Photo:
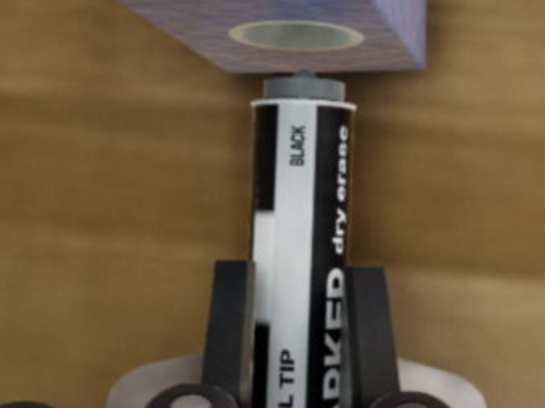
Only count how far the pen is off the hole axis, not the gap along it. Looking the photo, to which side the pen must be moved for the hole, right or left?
Left
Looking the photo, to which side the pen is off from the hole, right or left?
Right
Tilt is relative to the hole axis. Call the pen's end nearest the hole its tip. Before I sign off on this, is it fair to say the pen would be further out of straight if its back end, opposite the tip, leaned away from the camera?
Yes
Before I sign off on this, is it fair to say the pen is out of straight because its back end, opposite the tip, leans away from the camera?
Yes
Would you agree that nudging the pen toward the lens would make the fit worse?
No
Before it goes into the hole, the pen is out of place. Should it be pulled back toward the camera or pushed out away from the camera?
Pulled back
